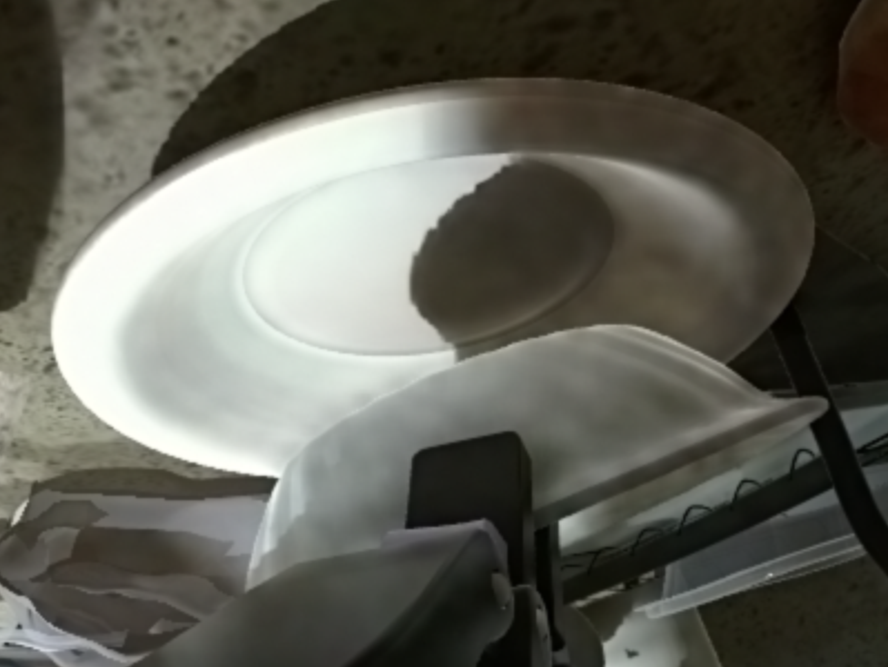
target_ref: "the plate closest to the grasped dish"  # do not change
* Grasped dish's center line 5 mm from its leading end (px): (473, 425)
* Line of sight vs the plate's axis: 66.0 degrees
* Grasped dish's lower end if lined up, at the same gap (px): (457, 415)
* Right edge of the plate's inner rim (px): (762, 304)
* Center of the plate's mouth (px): (448, 366)

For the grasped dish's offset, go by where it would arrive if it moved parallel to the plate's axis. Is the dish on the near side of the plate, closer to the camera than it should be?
Yes

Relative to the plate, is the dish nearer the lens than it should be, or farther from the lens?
Nearer
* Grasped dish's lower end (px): (466, 409)

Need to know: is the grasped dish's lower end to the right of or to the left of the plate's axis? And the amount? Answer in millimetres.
2.9 mm right

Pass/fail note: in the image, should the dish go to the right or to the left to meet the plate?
To the left
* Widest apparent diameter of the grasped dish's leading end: 375 px
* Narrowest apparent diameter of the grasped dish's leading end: 86 px
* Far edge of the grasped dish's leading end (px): (468, 445)
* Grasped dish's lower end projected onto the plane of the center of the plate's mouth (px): (456, 359)
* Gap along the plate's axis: 16.1 mm

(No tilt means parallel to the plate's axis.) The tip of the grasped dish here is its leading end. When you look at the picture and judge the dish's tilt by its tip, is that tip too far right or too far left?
The tip is too far left.

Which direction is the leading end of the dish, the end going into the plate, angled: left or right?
left
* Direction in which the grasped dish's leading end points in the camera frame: [-0.39, -0.85, 0.36]

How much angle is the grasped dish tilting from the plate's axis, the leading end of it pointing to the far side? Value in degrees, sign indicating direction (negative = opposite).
-7.8

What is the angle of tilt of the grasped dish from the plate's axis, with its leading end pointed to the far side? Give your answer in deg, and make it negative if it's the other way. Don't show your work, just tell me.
-7.8
